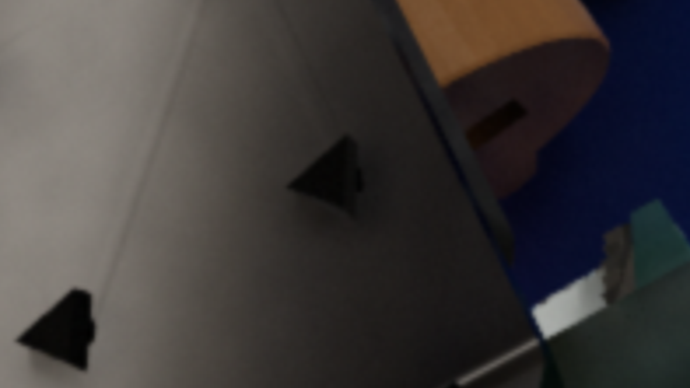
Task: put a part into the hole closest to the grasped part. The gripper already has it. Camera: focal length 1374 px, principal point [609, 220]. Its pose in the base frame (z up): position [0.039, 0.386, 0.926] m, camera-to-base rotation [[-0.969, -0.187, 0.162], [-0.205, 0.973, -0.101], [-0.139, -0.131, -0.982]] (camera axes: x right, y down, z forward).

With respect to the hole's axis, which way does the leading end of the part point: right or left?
right
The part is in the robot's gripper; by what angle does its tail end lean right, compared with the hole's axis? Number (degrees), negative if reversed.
-5
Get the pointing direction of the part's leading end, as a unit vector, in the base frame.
[0.64, -0.75, -0.13]
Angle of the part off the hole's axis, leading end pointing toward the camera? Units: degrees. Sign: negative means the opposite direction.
-7
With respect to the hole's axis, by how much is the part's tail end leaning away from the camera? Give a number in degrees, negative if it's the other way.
-7
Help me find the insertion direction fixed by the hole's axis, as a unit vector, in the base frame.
[0.71, -0.70, 0.00]
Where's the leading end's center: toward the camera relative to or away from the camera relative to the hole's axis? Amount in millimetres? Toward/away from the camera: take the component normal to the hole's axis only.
away, 5.2 mm
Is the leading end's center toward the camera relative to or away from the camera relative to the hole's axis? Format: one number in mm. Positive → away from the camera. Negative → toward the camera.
5.2
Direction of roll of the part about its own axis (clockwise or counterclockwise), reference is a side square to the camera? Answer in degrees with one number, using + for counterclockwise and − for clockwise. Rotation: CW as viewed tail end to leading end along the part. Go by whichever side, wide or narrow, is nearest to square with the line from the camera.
9
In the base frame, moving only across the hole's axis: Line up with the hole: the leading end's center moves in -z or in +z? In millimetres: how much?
+z, 5.4 mm
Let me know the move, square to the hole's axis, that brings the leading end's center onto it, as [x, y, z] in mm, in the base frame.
[1.2, 1.2, 5.4]
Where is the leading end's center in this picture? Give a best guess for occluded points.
[565, 296]
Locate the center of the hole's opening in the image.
[452, 153]
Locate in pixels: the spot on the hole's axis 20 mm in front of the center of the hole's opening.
[536, 283]
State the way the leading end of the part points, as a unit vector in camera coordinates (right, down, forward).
[-0.45, -0.84, 0.31]
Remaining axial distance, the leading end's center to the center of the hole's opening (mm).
22.6 mm
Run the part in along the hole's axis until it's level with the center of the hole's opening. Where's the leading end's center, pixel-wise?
[473, 153]
